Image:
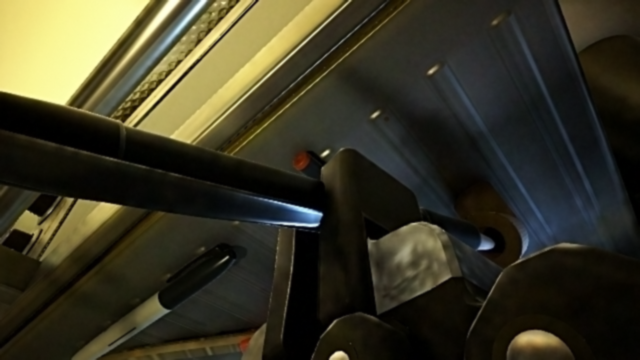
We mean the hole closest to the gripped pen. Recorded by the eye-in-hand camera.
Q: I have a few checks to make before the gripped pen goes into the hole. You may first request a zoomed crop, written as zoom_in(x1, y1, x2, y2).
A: zoom_in(440, 200, 540, 300)
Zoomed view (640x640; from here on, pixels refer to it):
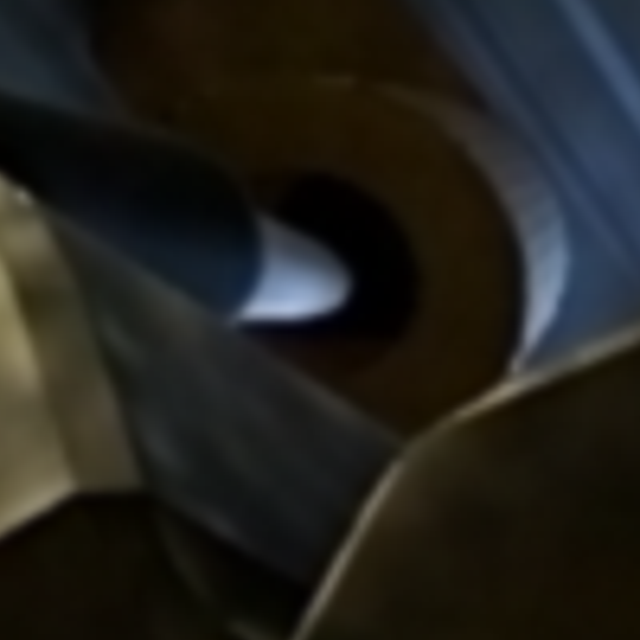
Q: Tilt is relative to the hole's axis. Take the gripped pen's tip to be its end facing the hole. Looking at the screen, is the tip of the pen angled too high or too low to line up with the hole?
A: Too low
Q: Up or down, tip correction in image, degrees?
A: Up 7.6°
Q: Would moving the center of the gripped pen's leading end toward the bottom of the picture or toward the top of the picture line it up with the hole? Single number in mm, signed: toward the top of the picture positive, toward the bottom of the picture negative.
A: 0.1
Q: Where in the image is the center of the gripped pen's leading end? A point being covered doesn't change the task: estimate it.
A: (323, 282)
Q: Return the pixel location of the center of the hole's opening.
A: (300, 275)
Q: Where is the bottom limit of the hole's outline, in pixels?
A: (305, 382)
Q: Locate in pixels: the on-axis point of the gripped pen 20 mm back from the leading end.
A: (156, 245)
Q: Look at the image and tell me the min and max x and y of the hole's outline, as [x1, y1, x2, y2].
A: [188, 169, 416, 382]
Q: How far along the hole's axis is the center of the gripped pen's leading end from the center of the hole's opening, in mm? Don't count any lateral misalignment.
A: Hard to tell from nearly end-on: about 0 to 10 mm. A side view would help.
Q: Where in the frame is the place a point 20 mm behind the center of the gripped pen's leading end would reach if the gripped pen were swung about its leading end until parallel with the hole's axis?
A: (267, 307)
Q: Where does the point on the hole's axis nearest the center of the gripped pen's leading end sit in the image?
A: (288, 280)
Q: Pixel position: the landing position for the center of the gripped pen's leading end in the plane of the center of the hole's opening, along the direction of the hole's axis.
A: (334, 277)
